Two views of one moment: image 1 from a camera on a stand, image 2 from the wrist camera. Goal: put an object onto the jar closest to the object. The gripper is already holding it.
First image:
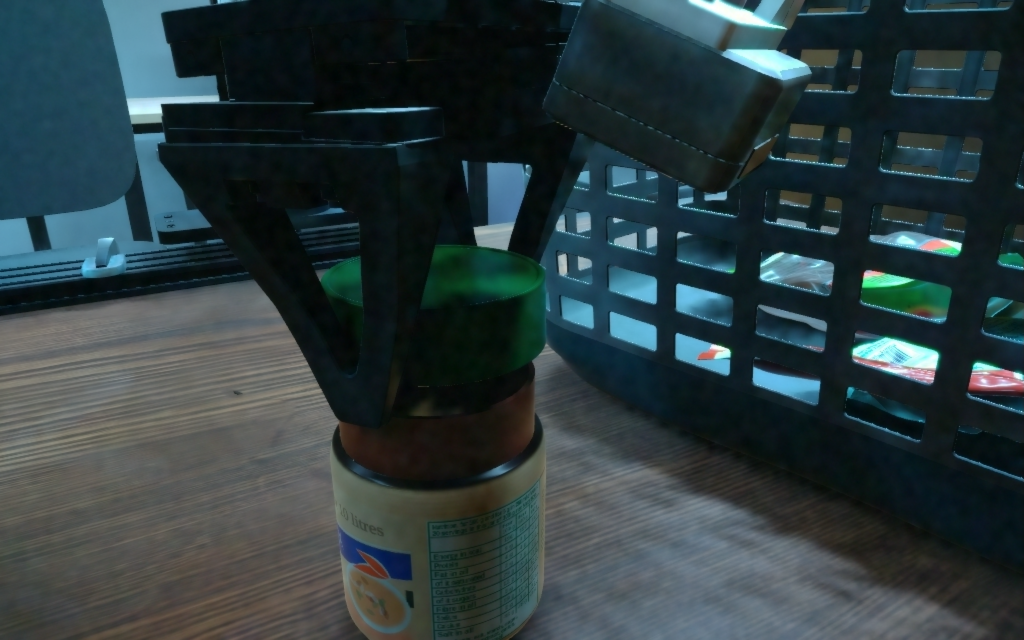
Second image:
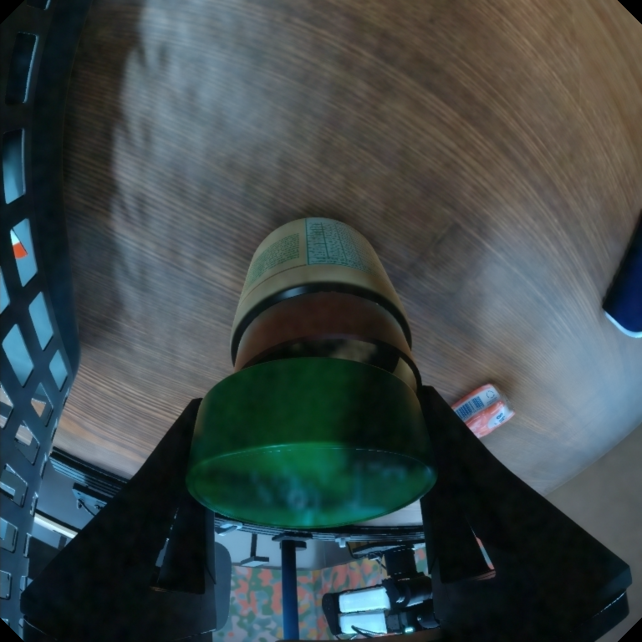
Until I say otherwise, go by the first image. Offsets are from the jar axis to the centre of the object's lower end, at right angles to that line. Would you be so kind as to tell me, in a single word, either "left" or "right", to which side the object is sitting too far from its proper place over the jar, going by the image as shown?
right

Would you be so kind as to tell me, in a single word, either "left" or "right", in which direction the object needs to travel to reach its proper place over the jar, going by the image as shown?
left

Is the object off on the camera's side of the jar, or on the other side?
the other side
